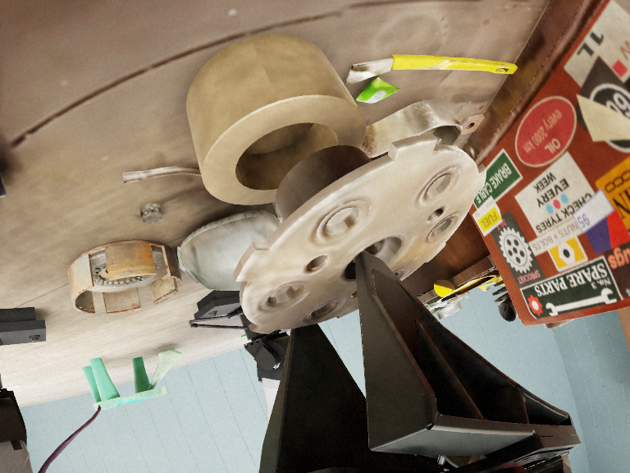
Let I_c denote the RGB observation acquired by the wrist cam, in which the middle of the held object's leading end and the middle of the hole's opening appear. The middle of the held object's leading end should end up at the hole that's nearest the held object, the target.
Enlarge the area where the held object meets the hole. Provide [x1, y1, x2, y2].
[160, 0, 470, 310]
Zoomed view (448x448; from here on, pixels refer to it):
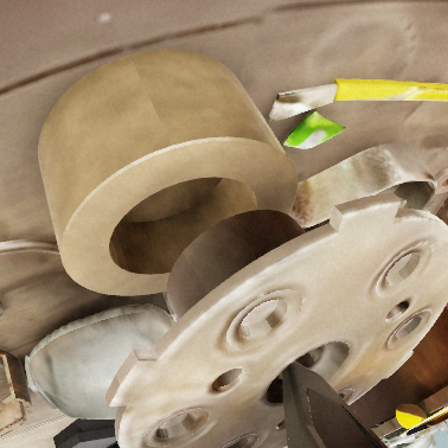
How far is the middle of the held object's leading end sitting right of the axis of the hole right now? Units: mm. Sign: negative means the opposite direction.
10.6
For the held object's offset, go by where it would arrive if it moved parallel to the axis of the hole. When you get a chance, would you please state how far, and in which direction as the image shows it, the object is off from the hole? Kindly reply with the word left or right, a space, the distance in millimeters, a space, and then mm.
right 10.6 mm
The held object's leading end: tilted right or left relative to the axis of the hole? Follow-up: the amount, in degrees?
left, 8°
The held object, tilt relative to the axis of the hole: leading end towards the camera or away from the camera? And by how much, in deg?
away, 12°
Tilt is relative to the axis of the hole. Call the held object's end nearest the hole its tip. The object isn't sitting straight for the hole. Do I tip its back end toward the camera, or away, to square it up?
Away
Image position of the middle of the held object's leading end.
(237, 269)
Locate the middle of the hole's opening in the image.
(184, 230)
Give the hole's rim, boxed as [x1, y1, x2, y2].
[109, 177, 257, 274]
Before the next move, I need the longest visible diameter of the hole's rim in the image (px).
157 px
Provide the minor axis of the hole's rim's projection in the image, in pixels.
82 px
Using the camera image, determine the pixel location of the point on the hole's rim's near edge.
(163, 188)
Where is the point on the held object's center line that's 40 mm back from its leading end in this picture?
(303, 367)
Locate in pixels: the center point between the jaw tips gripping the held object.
(272, 428)
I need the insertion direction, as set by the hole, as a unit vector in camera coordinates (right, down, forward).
[-0.36, -0.88, 0.30]
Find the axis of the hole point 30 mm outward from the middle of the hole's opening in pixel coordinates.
(216, 307)
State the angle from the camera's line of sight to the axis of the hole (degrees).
58°
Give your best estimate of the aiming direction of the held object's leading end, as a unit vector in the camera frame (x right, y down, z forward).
[-0.44, -0.75, 0.49]
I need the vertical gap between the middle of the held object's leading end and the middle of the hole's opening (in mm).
20.9 mm
